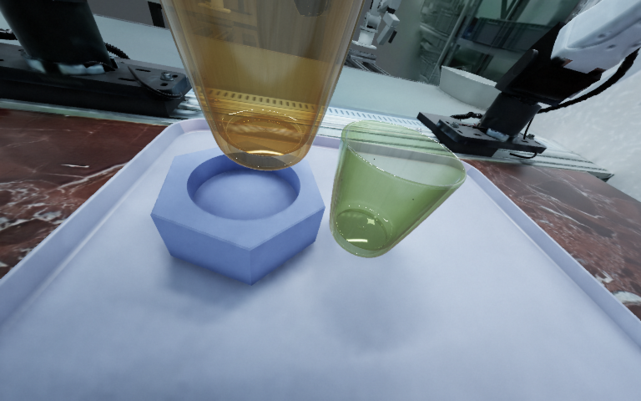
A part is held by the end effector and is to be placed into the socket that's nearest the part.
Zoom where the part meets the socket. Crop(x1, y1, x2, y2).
crop(70, 0, 430, 360)
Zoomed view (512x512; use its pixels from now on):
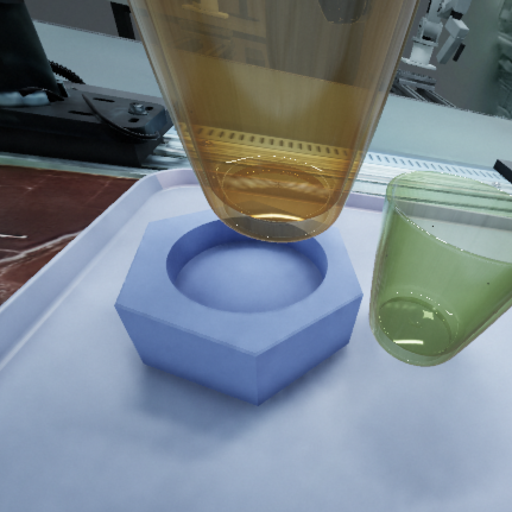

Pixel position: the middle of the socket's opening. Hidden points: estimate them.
[253, 256]

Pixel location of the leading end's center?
[278, 202]

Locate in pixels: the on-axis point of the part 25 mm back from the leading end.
[278, 154]

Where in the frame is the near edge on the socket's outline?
[250, 313]

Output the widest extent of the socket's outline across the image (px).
161 px

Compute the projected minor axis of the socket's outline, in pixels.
96 px

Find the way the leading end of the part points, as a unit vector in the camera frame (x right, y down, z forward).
[-0.20, 0.63, 0.75]

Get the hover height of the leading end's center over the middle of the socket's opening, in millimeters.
15.0 mm

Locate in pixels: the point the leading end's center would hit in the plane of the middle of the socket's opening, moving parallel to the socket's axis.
[277, 228]

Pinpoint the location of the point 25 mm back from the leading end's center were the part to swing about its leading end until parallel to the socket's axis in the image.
[279, 151]

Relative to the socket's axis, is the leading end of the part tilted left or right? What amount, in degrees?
Right, 1°

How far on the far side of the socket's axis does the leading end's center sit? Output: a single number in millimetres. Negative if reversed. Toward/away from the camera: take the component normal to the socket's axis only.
23.9

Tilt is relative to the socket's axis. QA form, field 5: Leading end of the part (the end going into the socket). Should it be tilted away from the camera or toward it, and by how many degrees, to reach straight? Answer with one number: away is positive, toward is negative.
-8°

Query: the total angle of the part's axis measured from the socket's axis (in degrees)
8°
